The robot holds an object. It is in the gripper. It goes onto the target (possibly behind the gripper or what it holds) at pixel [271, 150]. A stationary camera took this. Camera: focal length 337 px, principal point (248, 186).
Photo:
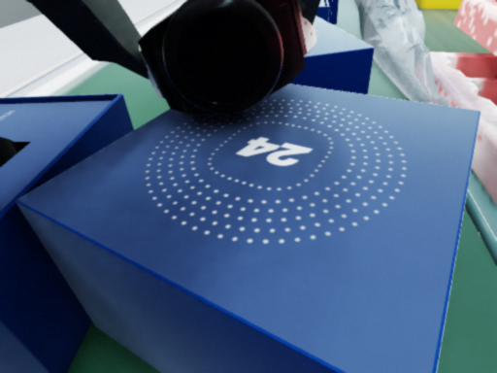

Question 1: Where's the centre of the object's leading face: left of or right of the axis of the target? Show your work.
Leading end at (241, 109), target at (271, 150)
Gap along the axis ≈ 7.1 mm
Pushed straight on, it lands at (243, 125)
Its miss has a component of 26.1 px left
Scale that way ≈ 2.55 px/mm
Offset = 26.1 / 2.55 = 10.2 mm
Answer: left
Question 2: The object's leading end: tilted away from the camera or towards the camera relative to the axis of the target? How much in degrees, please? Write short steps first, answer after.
If it were straight, the object would be seen about 66° from end-on
It's seen about 66° from end-on
Its tail end leans 66 - 66 = 0°
Answer: 0 degrees
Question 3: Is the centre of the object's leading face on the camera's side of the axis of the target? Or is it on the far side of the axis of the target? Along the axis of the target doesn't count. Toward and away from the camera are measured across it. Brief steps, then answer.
Leading end at (241, 109), target at (271, 150)
Gap along the axis ≈ 7.1 mm
Pushed straight on, it lands at (243, 125)
Its miss has a component of 27.2 px away from the camera
Scale that way ≈ 1.25 px/mm
Offset = 27.2 / 1.25 = 21.8 mm
Answer: far side
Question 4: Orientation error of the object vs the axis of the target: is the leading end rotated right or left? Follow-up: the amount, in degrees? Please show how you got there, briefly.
Leading end at (241, 109)
30 mm back along its center line: (215, 34)
If it were straight, that would be at (234, 30)
The difference has a component of 19.2 px left
At about 2.83 px/mm, that's 19.2 / 2.83 = 6.8 mm
Its tail end leans asin(6.8 / 30) = 13° that way, so its leading end points right
Answer: right, 13 degrees
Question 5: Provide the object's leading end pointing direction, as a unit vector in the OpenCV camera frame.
[0.30, 0.75, 0.59]
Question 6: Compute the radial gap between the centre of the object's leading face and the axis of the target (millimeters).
24.1 mm
